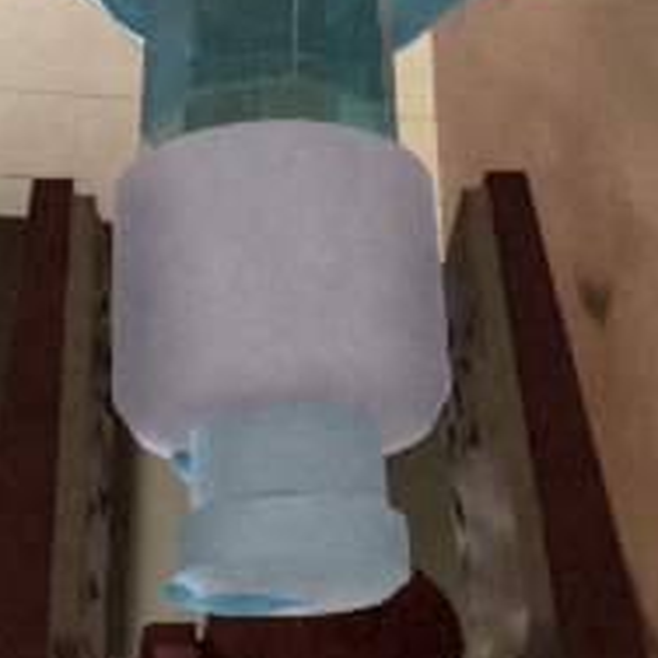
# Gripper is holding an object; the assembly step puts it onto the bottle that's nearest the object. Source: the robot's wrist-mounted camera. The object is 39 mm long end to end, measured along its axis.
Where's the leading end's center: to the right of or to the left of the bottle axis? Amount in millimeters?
0 mm
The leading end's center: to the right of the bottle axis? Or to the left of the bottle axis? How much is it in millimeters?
0 mm
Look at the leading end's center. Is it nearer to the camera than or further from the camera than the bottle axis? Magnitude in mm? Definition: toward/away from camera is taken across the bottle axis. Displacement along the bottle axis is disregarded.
further, 2 mm
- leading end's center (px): [273, 199]
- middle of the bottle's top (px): [271, 143]
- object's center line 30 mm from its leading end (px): [285, 507]
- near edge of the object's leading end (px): [272, 119]
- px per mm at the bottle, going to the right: 10.2
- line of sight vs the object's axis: 63 deg
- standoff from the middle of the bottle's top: 5 mm
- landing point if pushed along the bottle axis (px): [272, 150]
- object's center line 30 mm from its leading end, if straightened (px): [276, 507]
